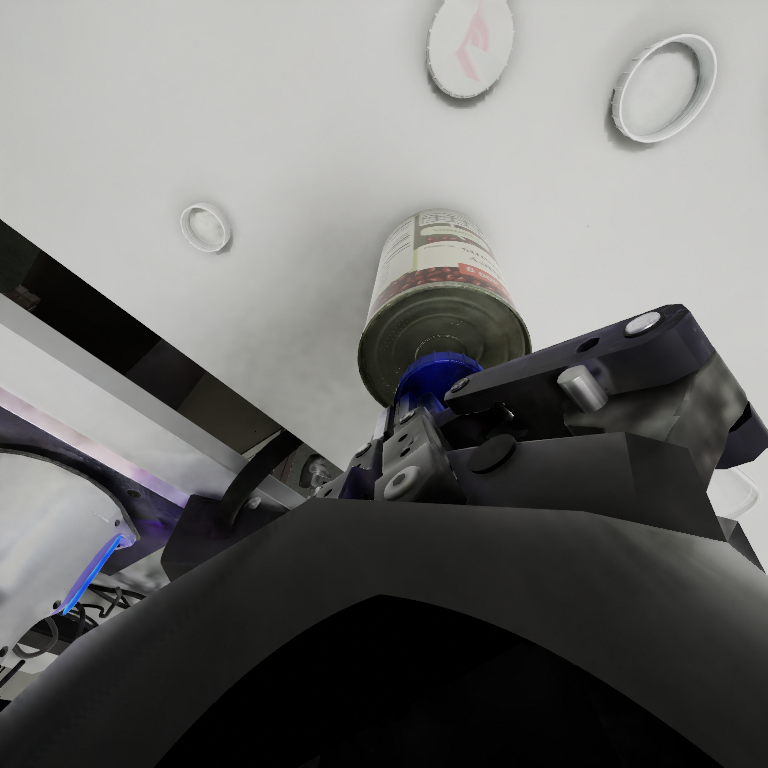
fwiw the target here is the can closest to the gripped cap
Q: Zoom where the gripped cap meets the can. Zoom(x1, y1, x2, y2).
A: zoom(270, 140, 590, 460)
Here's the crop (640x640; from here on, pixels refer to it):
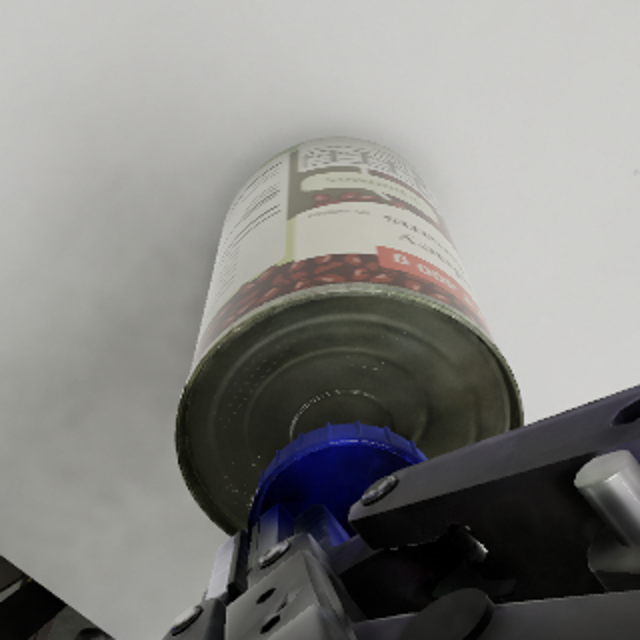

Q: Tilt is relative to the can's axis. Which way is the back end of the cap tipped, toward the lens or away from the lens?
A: Toward the lens

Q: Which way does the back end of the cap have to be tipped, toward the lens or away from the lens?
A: Away from the lens

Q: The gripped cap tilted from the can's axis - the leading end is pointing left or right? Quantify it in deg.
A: 0°

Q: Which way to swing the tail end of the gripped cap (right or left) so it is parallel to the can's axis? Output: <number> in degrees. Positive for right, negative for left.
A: 0

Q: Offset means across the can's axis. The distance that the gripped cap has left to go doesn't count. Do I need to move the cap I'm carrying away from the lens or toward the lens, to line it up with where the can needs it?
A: I need to move it toward the lens.

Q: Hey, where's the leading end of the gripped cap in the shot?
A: (348, 509)

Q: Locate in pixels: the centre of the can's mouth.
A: (344, 449)

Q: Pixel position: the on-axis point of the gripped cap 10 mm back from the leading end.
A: (349, 532)

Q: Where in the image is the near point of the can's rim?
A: (333, 294)

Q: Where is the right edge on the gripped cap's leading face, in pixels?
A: (445, 502)

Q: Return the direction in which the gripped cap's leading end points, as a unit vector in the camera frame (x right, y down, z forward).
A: [0.11, -0.42, 0.90]

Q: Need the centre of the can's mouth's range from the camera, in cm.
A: 16.6 cm

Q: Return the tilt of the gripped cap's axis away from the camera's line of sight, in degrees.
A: 26

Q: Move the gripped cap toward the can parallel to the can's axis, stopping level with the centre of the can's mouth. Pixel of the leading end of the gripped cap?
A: (344, 464)

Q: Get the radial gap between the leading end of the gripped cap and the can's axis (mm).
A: 3.9
